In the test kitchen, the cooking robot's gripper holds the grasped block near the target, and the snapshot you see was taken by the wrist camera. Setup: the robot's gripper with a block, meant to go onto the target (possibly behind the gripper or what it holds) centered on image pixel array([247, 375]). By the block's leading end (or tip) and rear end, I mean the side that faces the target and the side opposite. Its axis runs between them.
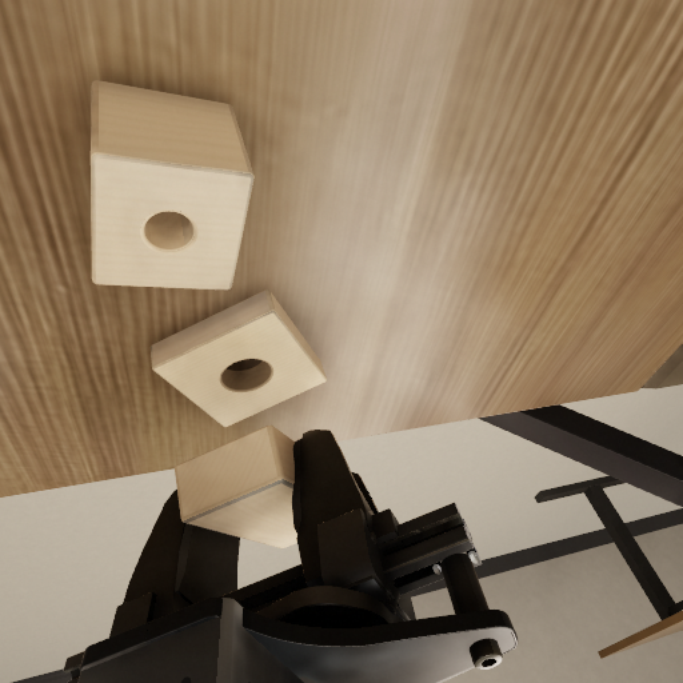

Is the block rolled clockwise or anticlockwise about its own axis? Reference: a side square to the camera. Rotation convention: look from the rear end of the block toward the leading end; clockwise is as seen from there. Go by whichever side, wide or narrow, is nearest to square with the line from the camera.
Anticlockwise
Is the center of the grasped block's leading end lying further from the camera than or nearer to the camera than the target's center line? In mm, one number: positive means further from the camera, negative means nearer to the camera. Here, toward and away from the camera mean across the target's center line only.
5.1
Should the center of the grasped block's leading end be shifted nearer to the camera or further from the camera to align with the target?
Nearer
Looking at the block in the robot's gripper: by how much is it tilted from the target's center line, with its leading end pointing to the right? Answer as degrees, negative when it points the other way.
-1
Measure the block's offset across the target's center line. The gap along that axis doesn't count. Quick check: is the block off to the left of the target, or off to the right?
It's off to the right.
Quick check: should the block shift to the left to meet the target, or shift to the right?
It should shift to the left.
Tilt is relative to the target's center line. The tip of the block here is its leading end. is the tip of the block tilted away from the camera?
no
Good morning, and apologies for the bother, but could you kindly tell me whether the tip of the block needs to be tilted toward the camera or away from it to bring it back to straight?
Away
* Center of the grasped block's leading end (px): [270, 470]
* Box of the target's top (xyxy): [149, 308, 328, 429]
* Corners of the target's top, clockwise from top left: [149, 369], [274, 308], [328, 381], [224, 429]
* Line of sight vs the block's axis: 68°
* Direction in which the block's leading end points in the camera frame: [-0.30, -0.79, 0.54]
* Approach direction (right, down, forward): [-0.28, -0.74, 0.62]
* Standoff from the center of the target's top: 34.0 mm
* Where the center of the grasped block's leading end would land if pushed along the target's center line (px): [251, 384]
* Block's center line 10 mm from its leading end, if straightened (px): [276, 500]
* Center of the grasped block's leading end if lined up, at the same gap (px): [266, 463]
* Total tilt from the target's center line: 6°
